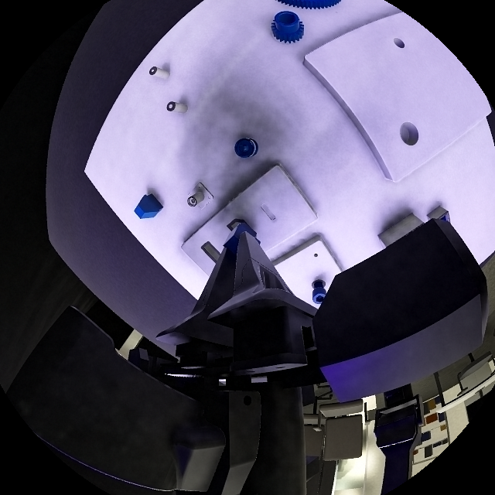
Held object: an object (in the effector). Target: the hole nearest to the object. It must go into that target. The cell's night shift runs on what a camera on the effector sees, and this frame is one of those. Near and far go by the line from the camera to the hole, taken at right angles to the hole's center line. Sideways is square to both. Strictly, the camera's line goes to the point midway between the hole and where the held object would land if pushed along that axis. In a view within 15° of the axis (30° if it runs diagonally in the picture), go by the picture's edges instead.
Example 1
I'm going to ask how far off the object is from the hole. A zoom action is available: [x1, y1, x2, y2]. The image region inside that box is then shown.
[200, 190, 300, 290]
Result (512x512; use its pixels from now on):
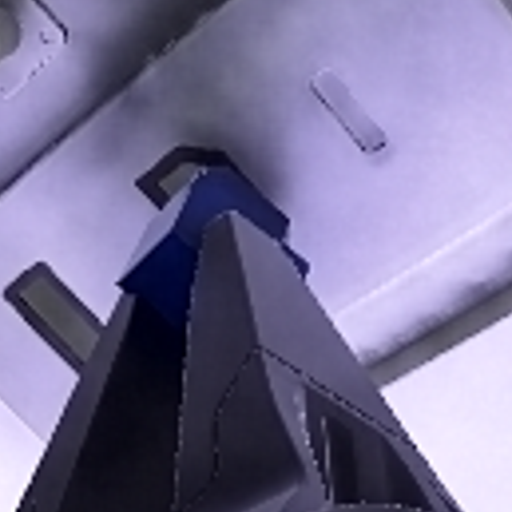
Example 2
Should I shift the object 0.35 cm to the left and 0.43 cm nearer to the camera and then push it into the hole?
No. That move goes the wrong way. Tilt the object's back end 3° to the left and 3° nearer to the camera, pivoting on its leading end. Shift the object 0.35 cm to the left and 0.43 cm further from the camera. Then slide it straight in.
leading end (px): (242, 208)
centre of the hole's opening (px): (215, 211)
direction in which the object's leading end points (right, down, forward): [0.19, -0.56, 0.81]
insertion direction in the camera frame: [0.22, -0.50, 0.84]
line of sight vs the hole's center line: 29°
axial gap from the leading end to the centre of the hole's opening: 0.29 cm
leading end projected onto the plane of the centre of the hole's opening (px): (246, 200)
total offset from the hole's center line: 0.55 cm
